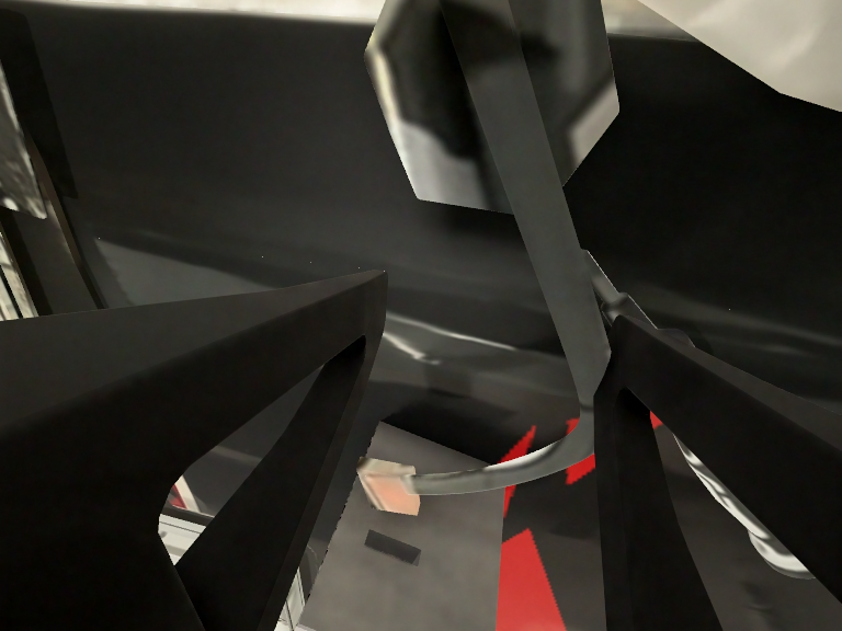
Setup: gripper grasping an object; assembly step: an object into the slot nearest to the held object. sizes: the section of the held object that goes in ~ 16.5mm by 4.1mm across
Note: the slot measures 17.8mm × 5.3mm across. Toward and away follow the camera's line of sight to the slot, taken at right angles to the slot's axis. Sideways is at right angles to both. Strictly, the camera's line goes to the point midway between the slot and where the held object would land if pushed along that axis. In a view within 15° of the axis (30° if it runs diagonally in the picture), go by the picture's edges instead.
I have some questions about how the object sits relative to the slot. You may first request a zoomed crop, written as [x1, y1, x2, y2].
[240, 280, 550, 590]
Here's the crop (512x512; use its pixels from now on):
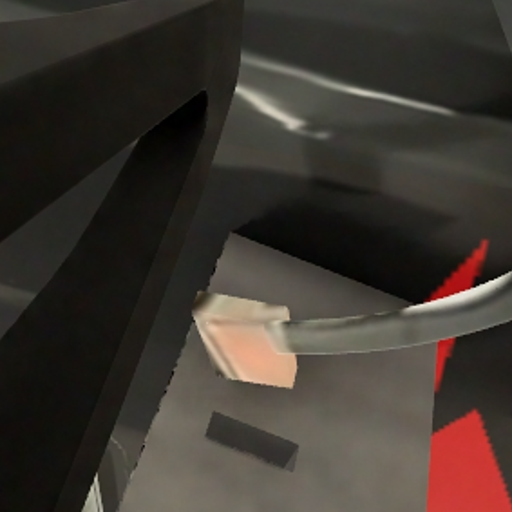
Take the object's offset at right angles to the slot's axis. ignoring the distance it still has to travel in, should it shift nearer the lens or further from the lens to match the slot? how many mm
nearer the lens, 3 mm
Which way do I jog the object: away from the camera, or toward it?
toward
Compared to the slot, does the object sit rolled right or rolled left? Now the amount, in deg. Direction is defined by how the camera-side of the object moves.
1.2° right
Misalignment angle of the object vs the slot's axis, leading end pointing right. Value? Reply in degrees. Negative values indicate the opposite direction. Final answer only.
13.3
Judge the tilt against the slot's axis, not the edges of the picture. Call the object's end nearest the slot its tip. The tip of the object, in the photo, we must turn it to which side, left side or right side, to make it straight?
left
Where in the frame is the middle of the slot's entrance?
(252, 441)
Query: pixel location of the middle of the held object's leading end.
(250, 374)
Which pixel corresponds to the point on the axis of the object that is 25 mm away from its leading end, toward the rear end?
(252, 288)
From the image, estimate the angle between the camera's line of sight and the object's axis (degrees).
30.6
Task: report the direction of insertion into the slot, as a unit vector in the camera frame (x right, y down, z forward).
[-0.29, 0.76, 0.58]
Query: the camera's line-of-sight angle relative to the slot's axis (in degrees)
27.1
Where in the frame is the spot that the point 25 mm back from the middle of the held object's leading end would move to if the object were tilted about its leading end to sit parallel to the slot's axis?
(288, 297)
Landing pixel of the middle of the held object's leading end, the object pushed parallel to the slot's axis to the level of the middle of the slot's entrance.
(233, 408)
